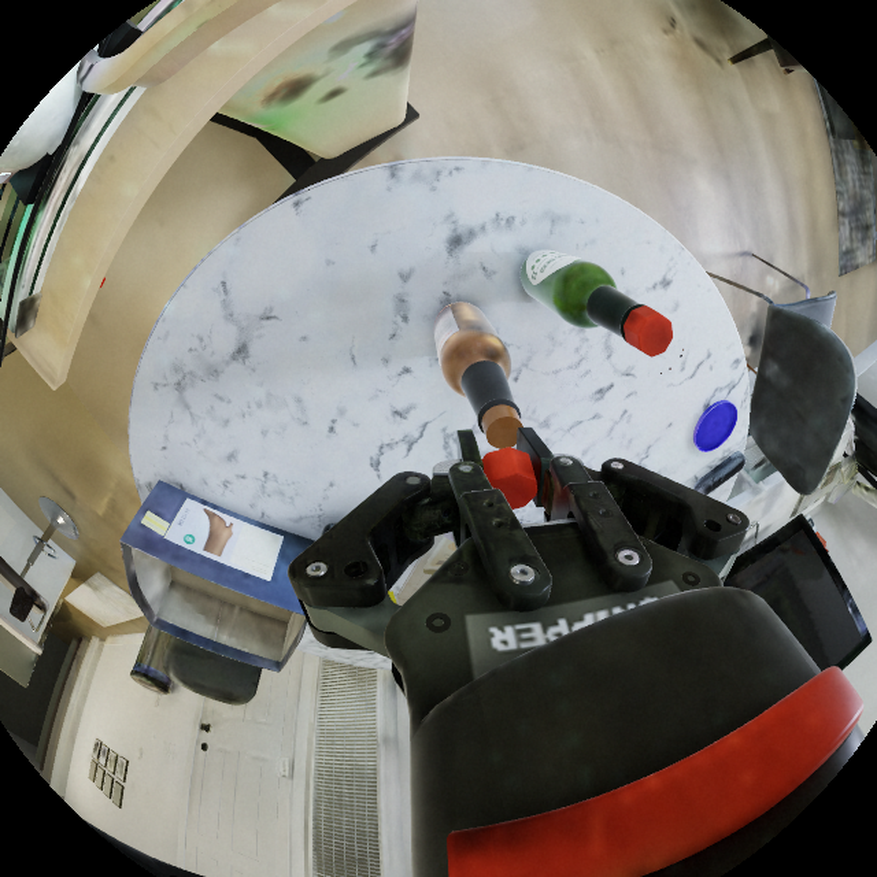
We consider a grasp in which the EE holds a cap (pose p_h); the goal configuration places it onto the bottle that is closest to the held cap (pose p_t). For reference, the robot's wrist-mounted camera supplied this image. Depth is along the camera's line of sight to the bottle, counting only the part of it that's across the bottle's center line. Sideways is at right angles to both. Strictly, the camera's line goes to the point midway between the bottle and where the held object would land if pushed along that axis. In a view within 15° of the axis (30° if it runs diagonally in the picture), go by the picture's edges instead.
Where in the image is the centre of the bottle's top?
(505, 433)
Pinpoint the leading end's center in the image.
(503, 468)
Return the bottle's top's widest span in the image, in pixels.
39
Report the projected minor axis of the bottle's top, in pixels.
31
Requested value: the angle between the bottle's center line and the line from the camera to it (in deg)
36
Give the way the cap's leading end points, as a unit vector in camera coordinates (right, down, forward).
[-0.06, -0.65, 0.75]
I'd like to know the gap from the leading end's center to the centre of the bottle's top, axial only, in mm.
35.8
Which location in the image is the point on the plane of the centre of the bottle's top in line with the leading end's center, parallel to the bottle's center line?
(488, 423)
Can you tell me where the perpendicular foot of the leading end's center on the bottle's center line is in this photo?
(522, 479)
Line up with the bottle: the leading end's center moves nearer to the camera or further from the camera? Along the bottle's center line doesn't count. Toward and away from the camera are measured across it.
Further
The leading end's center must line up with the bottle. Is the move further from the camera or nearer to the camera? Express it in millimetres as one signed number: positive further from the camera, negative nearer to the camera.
9.6
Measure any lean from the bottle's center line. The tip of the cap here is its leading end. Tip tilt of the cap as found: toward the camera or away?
As found, the tip is tilted 6° toward the camera.
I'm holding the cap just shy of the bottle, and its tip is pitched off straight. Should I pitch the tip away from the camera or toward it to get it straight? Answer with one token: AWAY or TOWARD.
AWAY
